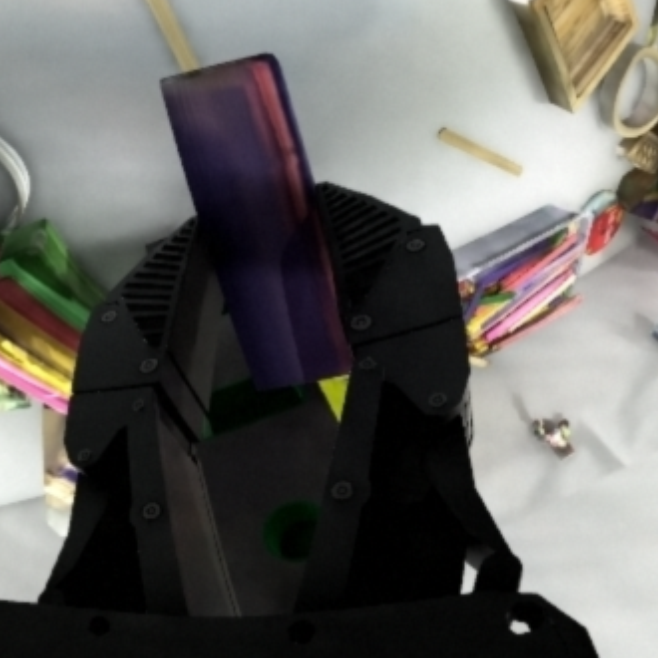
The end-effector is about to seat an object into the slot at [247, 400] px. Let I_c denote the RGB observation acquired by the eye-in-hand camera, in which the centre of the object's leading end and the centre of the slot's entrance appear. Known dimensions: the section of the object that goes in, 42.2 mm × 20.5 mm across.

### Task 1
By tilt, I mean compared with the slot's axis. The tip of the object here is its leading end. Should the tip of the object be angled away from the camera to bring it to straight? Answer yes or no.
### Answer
yes
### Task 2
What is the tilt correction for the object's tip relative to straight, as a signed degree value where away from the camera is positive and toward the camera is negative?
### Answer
+13°
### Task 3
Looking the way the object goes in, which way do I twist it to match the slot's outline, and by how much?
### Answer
Counterclockwise, 16°
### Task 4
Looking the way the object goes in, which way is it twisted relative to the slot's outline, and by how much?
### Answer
Clockwise, 16°
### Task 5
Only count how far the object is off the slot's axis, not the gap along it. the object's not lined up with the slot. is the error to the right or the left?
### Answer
to the right
